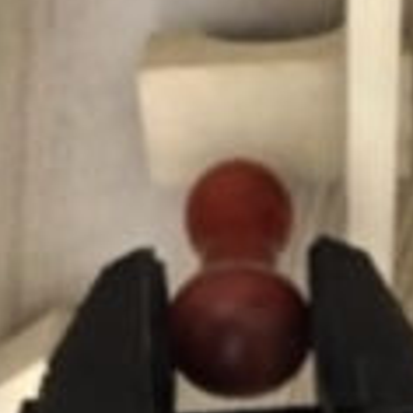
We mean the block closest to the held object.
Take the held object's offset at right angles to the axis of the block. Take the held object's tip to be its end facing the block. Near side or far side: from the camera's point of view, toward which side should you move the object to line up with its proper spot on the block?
Near side
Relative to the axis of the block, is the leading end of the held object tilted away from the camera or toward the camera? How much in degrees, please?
toward, 4.0°
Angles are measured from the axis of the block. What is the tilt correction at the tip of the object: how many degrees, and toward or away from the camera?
4.0° away from the camera
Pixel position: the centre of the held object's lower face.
x=239, y=200
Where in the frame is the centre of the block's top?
x=242, y=127
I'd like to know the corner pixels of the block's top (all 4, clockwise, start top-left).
x=134, y=69, x=341, y=57, x=342, y=182, x=150, y=191
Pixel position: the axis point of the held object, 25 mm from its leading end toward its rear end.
x=239, y=262
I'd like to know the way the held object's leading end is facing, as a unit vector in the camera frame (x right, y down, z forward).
[0.01, -0.56, 0.83]
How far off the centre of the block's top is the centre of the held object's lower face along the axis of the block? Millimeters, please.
4.6 mm
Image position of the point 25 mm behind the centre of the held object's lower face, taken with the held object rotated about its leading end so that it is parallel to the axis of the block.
x=236, y=255
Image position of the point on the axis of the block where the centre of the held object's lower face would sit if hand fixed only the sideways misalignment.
x=241, y=135
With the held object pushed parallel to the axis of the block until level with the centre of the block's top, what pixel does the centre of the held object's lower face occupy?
x=239, y=191
